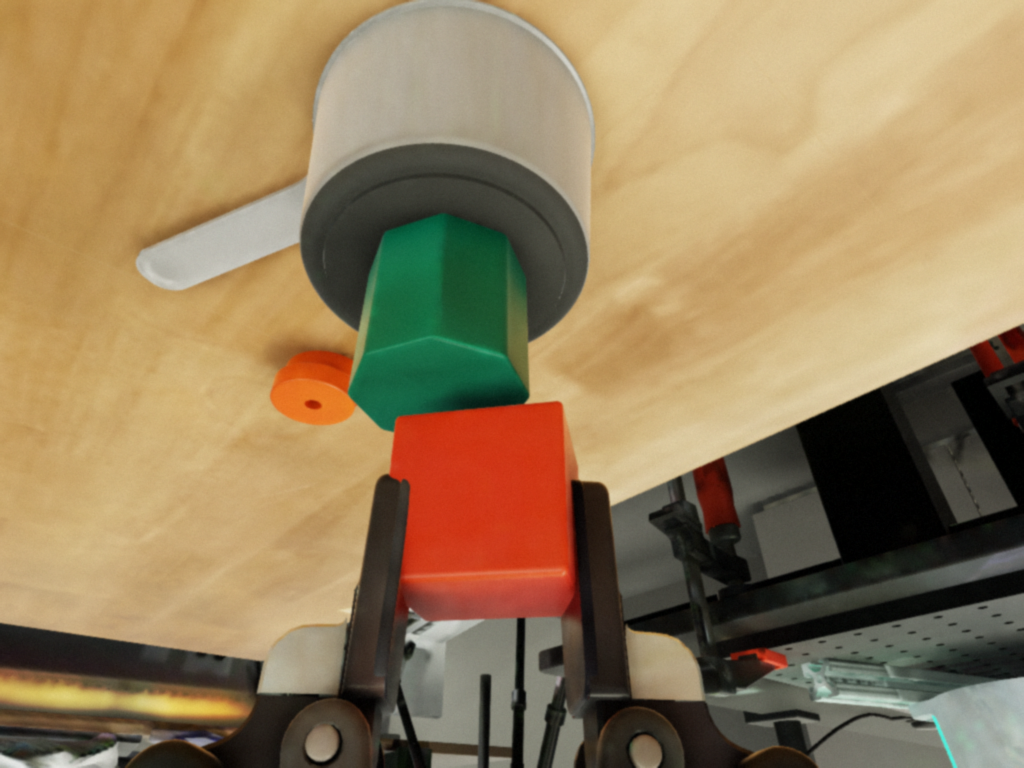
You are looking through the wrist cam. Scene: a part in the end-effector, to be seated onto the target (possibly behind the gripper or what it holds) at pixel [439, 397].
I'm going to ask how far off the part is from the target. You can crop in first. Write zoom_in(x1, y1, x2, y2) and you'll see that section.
zoom_in(260, 210, 740, 690)
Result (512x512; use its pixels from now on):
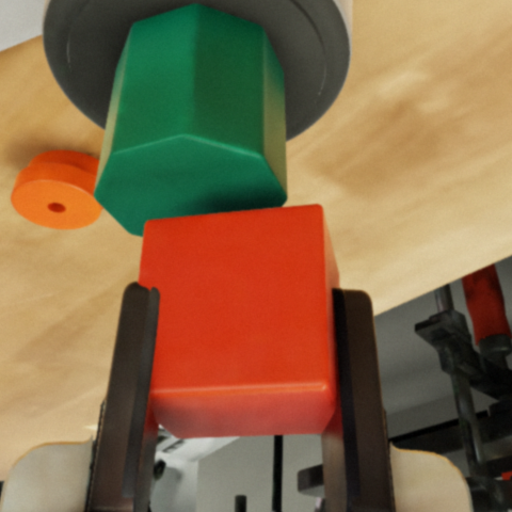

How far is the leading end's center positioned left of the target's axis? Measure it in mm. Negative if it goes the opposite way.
-11.7

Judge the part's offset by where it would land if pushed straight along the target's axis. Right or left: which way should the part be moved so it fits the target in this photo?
left

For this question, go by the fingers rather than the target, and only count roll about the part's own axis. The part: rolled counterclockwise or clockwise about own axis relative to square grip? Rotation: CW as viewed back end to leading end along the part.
Counterclockwise

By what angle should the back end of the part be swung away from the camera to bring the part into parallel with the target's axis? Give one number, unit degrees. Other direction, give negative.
-2.4

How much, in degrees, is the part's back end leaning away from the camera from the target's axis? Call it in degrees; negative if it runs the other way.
+2.4

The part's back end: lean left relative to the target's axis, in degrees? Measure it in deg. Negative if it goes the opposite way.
+0.6

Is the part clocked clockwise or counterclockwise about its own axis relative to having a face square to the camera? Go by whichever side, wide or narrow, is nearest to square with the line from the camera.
Counterclockwise
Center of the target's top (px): [191, 199]
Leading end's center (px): [247, 246]
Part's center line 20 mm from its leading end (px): [245, 344]
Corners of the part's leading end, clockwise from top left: [142, 216], [323, 199], [339, 271], [187, 283]
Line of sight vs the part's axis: 61.4 degrees
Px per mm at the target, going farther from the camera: 2.8
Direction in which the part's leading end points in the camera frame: [0.01, -0.83, 0.56]

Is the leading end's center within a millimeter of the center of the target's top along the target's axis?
No
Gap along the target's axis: 10.8 mm
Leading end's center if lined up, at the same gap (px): [188, 244]
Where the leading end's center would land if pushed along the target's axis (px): [248, 200]
